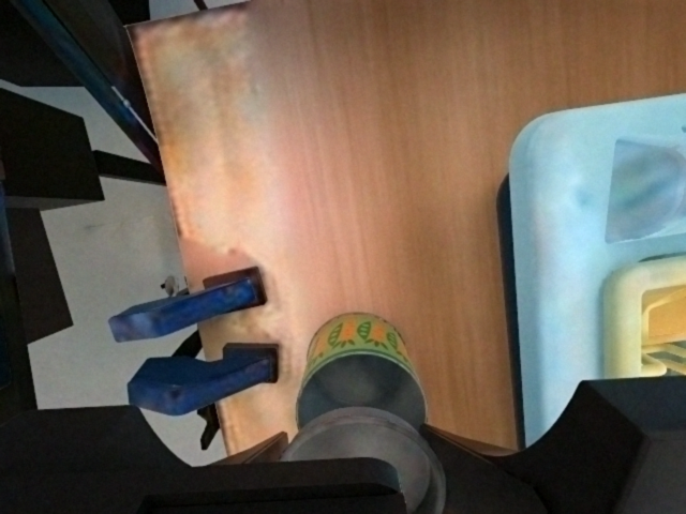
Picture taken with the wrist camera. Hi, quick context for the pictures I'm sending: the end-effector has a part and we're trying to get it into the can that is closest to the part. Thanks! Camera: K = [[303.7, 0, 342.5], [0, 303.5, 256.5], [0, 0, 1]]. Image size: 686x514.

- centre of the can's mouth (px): (361, 414)
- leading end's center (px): (357, 471)
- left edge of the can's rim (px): (298, 417)
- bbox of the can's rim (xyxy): [298, 355, 424, 469]
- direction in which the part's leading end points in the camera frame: [-0.01, -0.19, 0.98]
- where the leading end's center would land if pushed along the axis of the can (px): (355, 428)
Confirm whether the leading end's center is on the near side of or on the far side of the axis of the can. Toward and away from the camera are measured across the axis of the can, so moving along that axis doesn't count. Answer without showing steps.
far side
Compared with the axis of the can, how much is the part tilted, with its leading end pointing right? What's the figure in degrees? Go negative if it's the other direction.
-1
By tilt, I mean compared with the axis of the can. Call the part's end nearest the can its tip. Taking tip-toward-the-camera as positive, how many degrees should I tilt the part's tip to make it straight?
-3 degrees
